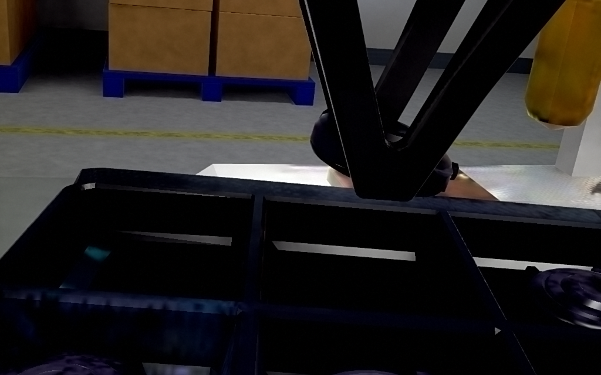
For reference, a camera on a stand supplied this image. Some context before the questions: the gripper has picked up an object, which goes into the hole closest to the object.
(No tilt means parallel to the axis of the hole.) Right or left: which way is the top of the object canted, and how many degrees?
Right, 11 degrees
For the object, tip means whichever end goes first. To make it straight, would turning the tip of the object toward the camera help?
No
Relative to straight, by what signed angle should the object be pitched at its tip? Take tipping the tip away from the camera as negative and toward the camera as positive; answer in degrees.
-3°
